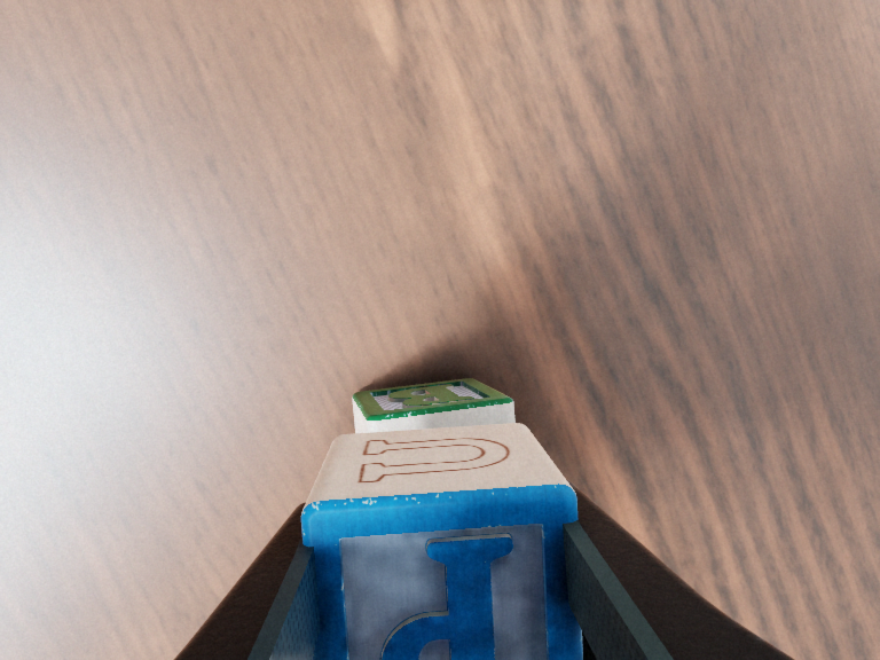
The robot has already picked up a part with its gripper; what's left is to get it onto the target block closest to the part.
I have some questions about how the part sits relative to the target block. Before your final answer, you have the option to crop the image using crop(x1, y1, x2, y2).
crop(190, 270, 580, 660)
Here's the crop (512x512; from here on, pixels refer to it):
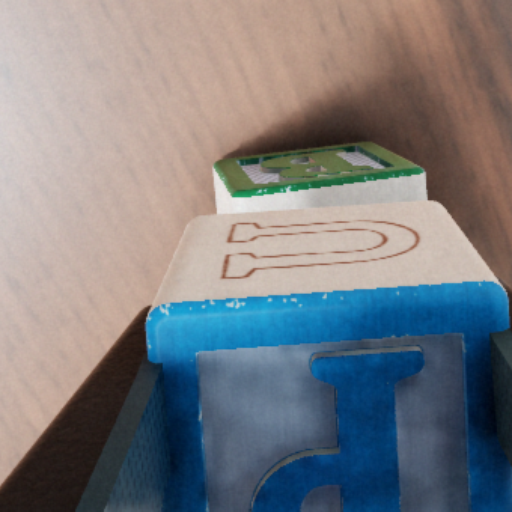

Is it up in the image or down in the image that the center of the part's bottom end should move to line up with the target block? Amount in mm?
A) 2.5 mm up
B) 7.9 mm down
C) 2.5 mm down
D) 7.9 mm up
C

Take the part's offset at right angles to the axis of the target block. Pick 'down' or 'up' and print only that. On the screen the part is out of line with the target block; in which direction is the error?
up

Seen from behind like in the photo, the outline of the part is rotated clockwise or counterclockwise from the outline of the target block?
clockwise

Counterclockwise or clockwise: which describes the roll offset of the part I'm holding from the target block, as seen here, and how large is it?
Clockwise, 2°.

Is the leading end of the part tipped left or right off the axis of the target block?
Right

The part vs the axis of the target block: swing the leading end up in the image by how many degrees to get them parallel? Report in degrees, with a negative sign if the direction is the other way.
-1

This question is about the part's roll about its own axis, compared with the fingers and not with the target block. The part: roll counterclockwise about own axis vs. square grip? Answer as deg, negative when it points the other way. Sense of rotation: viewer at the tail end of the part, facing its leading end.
-1

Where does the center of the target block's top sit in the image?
[341, 278]

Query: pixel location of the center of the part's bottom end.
[323, 331]

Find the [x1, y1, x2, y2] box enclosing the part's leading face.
[184, 196, 455, 463]

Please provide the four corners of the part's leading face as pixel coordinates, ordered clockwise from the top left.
[184, 214], [445, 196], [455, 443], [203, 463]

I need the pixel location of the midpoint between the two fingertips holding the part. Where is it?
[324, 334]

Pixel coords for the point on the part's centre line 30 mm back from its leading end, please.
[337, 467]

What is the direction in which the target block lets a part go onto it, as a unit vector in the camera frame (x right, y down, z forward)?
[-0.23, -0.07, 0.97]

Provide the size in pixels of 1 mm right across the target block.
6.4

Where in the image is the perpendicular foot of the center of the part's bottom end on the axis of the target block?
[397, 345]

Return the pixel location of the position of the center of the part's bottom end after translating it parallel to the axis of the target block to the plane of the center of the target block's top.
[281, 265]

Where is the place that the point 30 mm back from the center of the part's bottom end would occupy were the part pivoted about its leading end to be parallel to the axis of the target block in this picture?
[403, 455]
